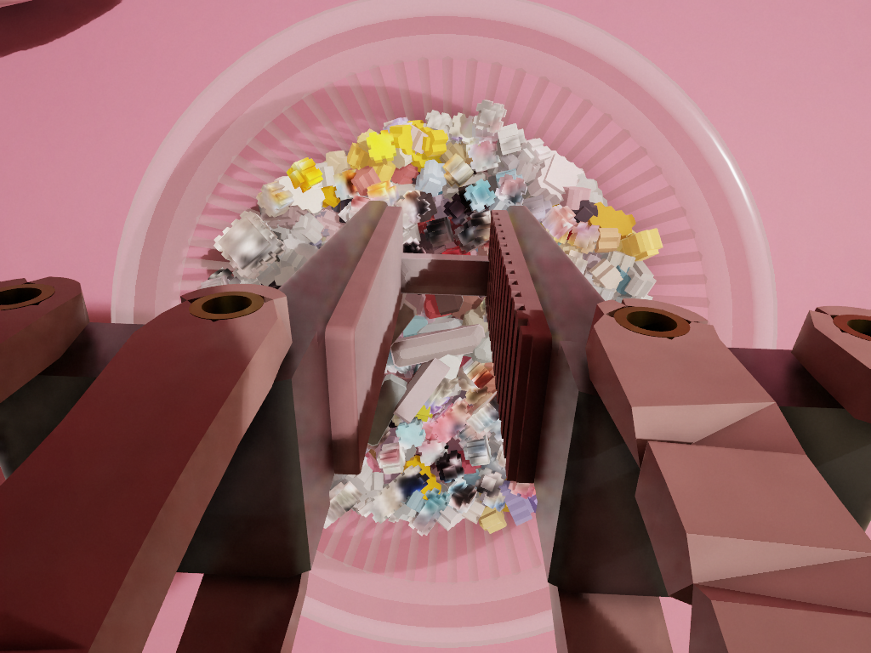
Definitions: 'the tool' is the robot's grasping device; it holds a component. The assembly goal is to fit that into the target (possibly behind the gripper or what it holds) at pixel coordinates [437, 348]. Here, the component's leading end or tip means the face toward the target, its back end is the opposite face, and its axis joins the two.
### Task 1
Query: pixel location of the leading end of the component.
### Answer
(444, 271)
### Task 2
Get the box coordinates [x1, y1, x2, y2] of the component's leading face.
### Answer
[396, 252, 493, 290]
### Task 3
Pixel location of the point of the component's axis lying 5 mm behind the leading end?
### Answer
(444, 277)
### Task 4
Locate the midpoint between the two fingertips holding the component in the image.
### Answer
(445, 257)
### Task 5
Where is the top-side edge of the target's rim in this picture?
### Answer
(437, 9)
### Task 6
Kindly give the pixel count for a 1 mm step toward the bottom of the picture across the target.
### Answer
4.1
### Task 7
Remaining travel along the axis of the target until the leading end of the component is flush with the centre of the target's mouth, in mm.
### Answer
Can't tell exactly from nearly end-on: about 1 to 15 mm. A side view would help.
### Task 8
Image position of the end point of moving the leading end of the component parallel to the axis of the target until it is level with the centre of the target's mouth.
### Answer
(445, 269)
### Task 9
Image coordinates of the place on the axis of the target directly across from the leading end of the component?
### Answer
(435, 359)
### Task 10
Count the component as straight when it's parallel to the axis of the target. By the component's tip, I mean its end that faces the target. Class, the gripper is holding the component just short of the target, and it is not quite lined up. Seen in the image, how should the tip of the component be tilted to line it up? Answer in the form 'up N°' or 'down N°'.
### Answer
down 10°
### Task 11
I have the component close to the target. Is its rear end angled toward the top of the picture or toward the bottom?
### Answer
Bottom
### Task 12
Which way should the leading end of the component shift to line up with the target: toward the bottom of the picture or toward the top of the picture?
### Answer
Down
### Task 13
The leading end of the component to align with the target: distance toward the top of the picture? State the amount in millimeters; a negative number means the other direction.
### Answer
-18.9
